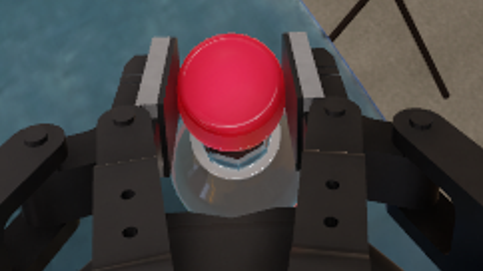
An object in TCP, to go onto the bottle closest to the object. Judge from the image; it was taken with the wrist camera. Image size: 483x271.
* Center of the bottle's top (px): (233, 122)
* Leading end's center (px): (231, 98)
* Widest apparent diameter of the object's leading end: 106 px
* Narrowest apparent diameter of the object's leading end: 103 px
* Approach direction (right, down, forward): [0.00, 0.40, 0.92]
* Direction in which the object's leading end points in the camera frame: [-0.02, 0.42, 0.91]
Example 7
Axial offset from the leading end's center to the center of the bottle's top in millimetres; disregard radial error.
Can't tell exactly when looking along the axis: probably 6 to 27 mm. A look from the side would settle it.
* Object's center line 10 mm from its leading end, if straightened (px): (230, 89)
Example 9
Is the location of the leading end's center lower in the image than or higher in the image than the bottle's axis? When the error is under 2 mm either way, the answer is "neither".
Higher
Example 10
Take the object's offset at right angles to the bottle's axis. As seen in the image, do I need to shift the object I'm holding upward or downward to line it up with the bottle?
downward
